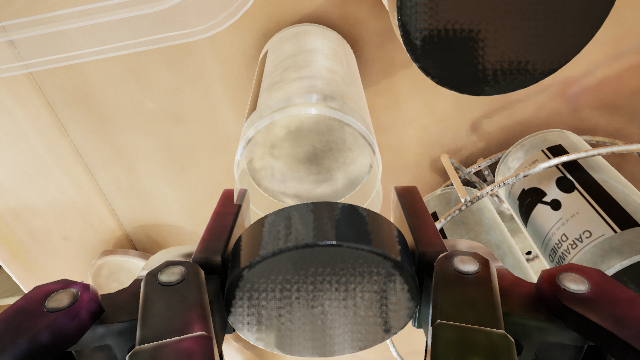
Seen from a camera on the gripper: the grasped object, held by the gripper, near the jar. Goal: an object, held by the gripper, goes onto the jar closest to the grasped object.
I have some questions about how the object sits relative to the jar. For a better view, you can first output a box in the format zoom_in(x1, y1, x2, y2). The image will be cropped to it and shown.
zoom_in(110, 10, 460, 360)
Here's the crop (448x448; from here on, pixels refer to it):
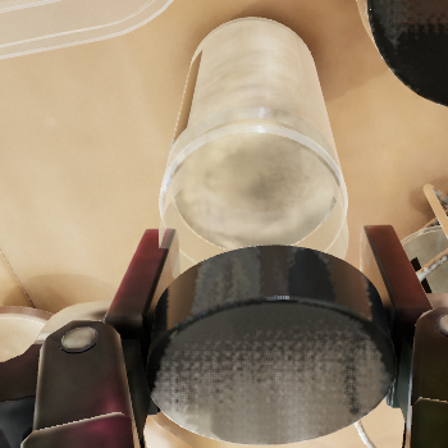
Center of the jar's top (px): x=254, y=245
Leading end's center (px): x=269, y=328
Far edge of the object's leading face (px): x=270, y=392
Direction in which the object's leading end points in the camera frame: [-0.05, -0.64, 0.77]

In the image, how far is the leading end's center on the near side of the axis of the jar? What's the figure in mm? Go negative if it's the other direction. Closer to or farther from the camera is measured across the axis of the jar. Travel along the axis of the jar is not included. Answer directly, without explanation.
-8.5

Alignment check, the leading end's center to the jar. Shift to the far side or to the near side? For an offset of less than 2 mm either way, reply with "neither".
Near side

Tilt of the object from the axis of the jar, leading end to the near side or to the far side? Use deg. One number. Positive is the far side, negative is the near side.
-4

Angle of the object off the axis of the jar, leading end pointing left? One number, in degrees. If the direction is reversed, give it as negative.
+1
